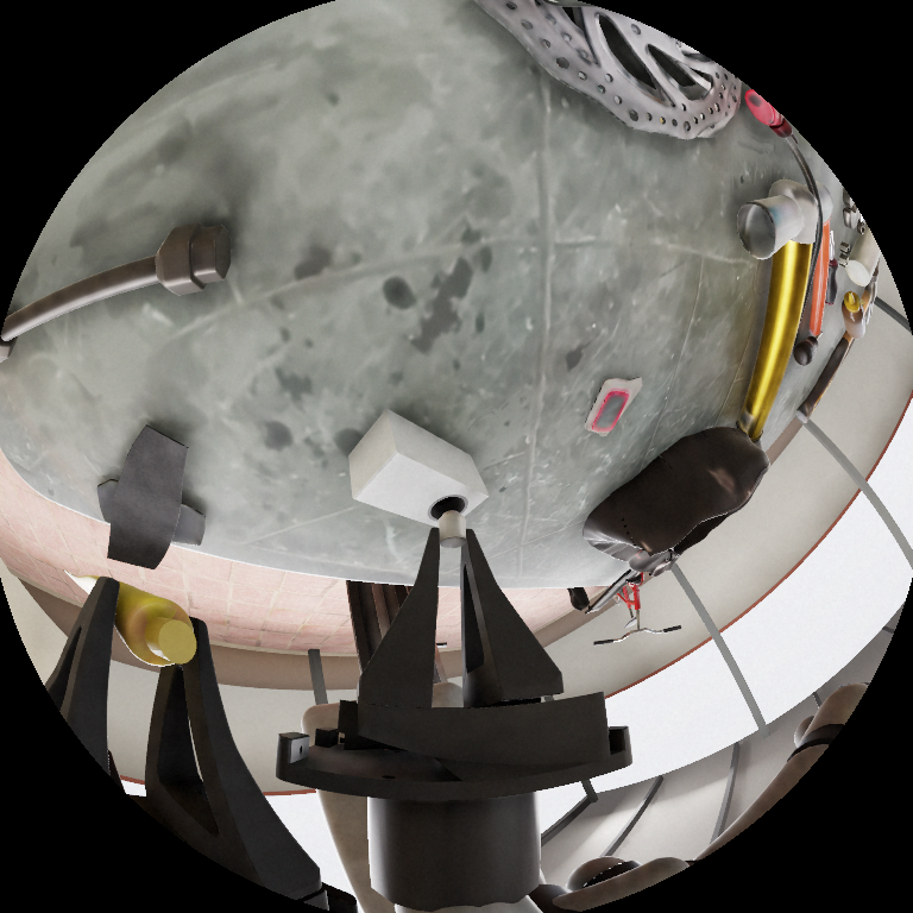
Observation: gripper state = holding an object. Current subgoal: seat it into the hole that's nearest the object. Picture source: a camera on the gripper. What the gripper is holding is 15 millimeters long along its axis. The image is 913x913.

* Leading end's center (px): (450, 514)
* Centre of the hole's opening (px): (448, 508)
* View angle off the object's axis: 57.9°
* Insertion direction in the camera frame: [-0.29, -0.67, 0.68]
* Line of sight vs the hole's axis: 55.2°
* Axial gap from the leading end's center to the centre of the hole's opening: 3.9 mm
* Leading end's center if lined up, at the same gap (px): (450, 515)
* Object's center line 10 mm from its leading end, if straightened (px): (457, 532)
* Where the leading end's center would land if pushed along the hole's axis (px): (448, 508)

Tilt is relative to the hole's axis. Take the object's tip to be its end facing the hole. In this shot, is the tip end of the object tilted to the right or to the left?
It's tilted to the right.
